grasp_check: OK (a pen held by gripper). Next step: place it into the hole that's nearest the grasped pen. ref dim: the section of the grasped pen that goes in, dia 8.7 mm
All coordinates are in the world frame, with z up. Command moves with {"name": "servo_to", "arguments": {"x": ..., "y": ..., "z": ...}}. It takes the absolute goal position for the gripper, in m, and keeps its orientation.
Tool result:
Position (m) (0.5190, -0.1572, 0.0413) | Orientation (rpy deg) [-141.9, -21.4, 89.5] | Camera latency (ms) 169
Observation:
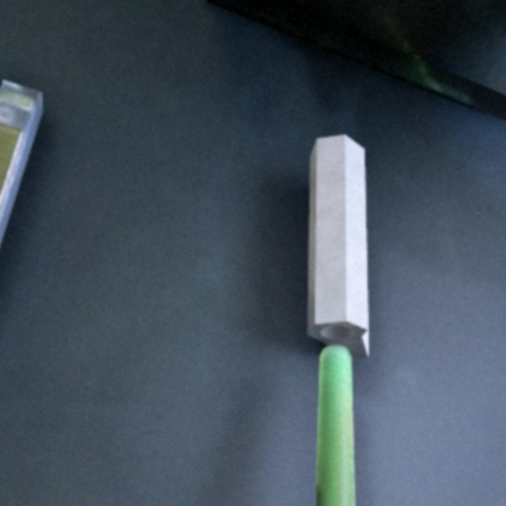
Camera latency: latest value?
169 ms
